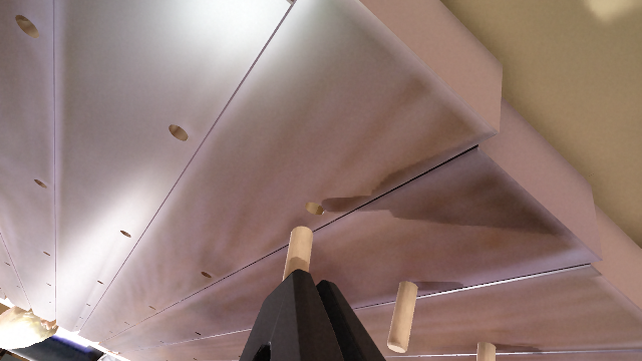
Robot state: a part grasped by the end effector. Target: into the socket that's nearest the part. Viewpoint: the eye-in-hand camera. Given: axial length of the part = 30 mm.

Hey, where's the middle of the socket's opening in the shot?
[314, 208]

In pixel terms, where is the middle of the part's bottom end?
[302, 231]

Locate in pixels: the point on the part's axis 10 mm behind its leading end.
[297, 266]

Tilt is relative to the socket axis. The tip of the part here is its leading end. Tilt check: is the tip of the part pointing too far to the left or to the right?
left

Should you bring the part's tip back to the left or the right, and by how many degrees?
The right, 13°

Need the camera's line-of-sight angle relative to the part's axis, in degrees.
59 degrees

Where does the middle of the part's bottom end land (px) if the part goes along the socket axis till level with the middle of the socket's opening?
[312, 208]

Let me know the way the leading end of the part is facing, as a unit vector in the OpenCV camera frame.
[0.10, -0.77, 0.63]

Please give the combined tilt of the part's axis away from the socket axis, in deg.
13 degrees
